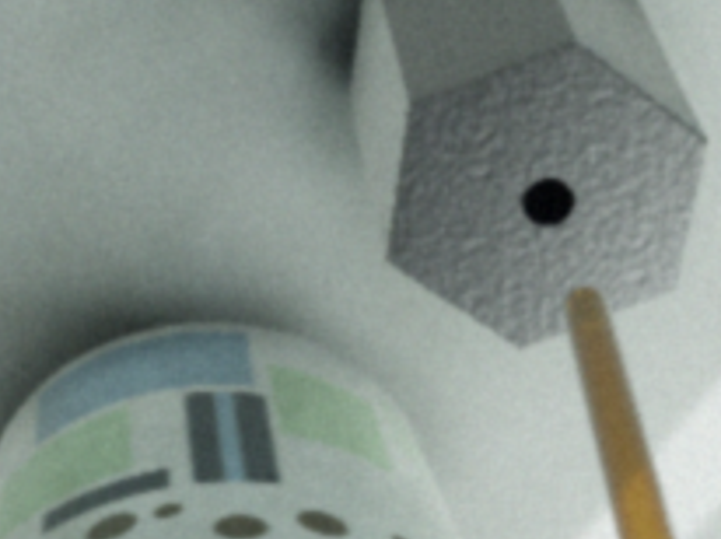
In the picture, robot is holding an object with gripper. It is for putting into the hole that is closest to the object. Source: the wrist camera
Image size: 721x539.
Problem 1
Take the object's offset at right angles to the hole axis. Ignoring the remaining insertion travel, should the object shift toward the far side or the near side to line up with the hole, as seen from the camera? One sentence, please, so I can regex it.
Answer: It should shift toward the far side.

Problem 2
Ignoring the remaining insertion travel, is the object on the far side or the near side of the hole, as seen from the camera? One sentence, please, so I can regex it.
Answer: It is on the near side.

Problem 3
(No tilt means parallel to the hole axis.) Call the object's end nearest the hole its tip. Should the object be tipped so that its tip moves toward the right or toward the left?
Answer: Its tip should move toward the left.

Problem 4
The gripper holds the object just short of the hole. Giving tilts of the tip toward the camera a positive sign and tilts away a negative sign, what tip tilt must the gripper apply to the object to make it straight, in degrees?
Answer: +7.0°
